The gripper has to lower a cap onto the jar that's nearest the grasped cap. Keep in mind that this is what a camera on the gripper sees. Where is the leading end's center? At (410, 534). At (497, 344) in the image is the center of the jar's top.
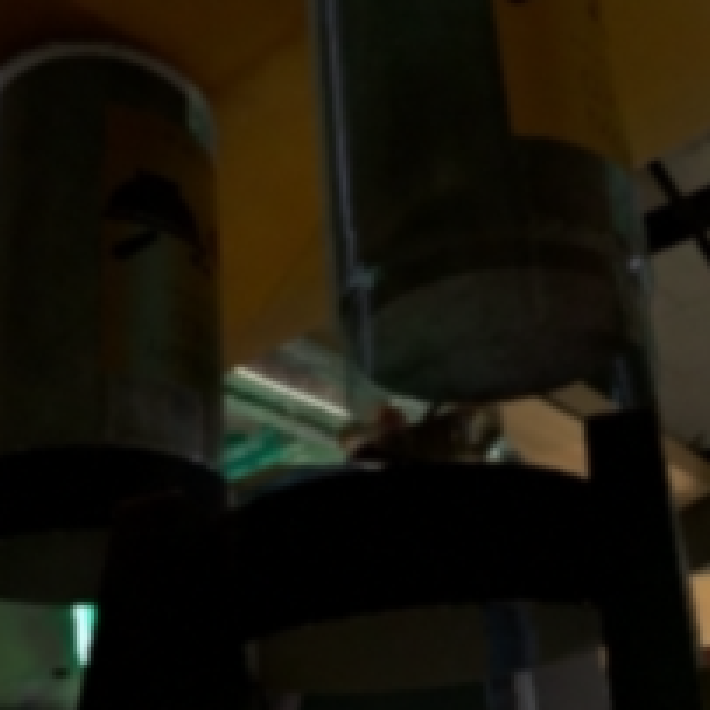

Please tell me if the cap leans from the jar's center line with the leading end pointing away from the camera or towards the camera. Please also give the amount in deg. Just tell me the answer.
1 degree towards
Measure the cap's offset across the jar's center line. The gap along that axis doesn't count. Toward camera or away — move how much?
12.1 mm away from the camera.
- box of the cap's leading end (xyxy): [197, 458, 615, 589]
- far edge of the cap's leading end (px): (425, 584)
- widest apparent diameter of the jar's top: 287 px
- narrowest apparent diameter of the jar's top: 134 px
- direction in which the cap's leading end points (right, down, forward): [-0.11, -0.93, 0.35]
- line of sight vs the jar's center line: 63 degrees
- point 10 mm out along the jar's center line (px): (506, 415)
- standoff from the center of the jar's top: 28.0 mm
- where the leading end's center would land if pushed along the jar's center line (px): (389, 308)
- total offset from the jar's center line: 17.4 mm
